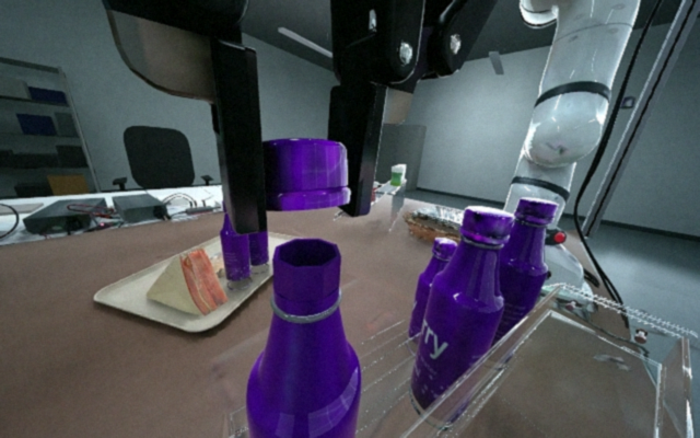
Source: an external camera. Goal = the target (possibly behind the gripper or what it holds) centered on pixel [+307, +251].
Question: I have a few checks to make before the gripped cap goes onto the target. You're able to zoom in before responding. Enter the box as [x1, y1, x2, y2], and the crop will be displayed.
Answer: [180, 120, 410, 350]
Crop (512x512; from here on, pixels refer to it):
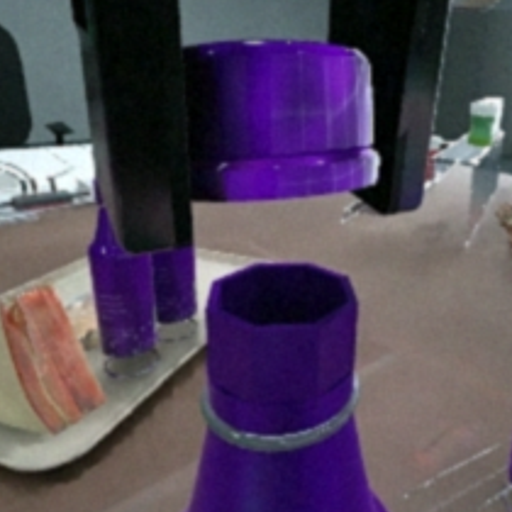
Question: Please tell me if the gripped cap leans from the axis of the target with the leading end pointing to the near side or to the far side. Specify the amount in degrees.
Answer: Near side, 7°
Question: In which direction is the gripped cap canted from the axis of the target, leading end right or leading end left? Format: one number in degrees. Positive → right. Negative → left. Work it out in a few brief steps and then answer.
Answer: Leading end at [276, 184]
10 mm back along its center line: [269, 111]
If it were straight, that would be at [276, 112]
The difference has a component of 6.6 px left
At about 7.52 px/mm, that's 6.6 / 7.52 = 0.9 mm
Its back end leans asin(0.9 / 10) = 5° that way, so its leading end points right
=> 5
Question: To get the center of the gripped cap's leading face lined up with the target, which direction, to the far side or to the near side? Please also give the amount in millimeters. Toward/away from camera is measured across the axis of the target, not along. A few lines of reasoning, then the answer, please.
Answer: Leading end at [276, 184], target at [284, 291]
Gap along the axis ≈ 18.1 mm
Pushed straight on, it lands at [276, 297]
Its miss has a component of 5.7 px to the near side
Scale that way ≈ 3.01 px/mm
Offset = 5.7 / 3.01 = 1.9 mm
=> Far side, 1.9 mm
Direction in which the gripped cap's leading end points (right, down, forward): [0.04, 0.98, 0.21]
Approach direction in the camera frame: [-0.07, 0.95, 0.31]
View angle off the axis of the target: 63°
